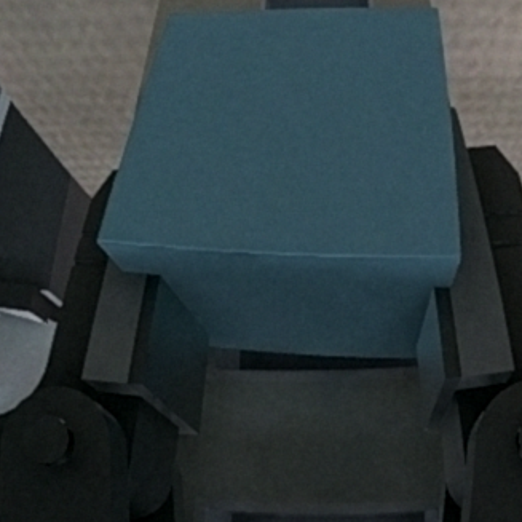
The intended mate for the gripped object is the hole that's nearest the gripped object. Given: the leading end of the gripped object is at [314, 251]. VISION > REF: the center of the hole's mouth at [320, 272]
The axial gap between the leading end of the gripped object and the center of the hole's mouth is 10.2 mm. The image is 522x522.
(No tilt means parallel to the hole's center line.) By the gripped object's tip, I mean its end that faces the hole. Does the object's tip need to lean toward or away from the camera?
It needs to lean away from the camera.

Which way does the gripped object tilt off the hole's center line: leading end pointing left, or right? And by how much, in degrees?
left, 1°

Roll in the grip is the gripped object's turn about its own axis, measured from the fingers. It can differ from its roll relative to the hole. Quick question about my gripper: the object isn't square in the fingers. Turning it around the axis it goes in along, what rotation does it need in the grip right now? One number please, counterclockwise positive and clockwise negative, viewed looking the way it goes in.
5°

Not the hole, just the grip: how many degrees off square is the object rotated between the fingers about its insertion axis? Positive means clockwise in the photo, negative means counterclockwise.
5°

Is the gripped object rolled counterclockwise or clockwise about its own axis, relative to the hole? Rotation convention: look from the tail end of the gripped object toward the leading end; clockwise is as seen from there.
clockwise

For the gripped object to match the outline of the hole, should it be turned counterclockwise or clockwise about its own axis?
counterclockwise

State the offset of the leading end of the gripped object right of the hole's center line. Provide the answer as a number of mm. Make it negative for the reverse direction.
-0.2

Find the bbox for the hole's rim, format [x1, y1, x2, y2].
[212, 178, 432, 369]

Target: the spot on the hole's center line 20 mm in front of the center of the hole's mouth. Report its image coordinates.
[310, 228]

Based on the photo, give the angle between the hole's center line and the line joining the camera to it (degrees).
19°

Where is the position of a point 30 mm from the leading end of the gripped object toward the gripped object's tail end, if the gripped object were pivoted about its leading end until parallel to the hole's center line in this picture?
[291, 158]

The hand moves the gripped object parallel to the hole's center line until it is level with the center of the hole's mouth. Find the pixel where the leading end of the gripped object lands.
[319, 271]

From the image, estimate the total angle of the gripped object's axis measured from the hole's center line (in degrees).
5°
